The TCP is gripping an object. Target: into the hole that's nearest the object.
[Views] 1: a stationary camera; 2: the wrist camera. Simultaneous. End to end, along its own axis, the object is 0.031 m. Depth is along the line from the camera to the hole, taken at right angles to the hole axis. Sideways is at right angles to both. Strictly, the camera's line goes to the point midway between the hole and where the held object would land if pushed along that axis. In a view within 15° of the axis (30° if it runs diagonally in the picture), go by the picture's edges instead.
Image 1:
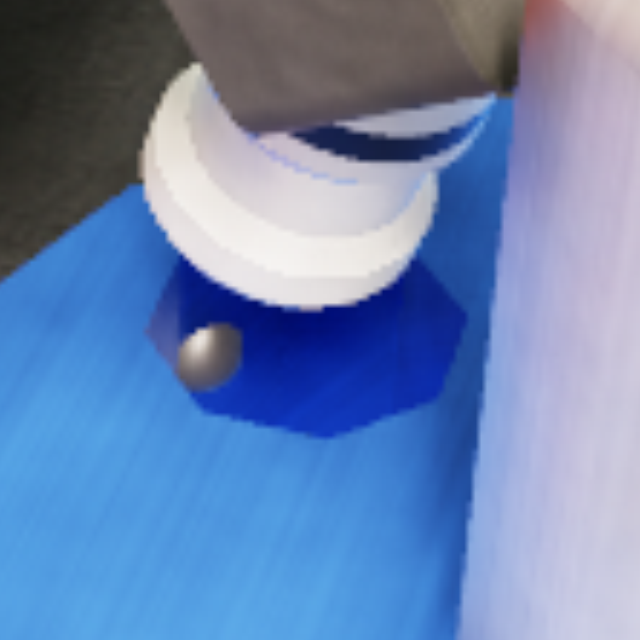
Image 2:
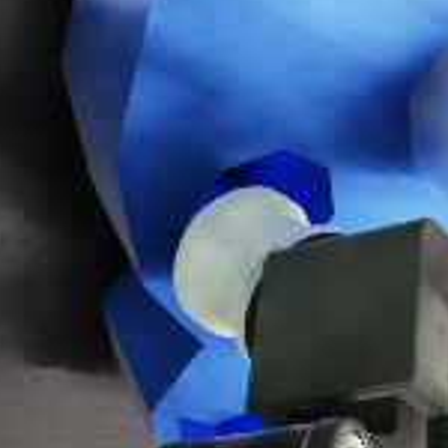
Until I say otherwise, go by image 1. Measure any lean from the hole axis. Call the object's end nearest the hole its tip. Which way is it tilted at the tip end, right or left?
left
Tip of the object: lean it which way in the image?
Right
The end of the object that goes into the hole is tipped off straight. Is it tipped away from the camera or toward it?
away
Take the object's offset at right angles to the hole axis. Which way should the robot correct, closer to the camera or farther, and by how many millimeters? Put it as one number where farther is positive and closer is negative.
-6 mm
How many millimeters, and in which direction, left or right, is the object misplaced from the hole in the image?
2 mm, left
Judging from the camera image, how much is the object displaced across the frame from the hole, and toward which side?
2 mm toward the left
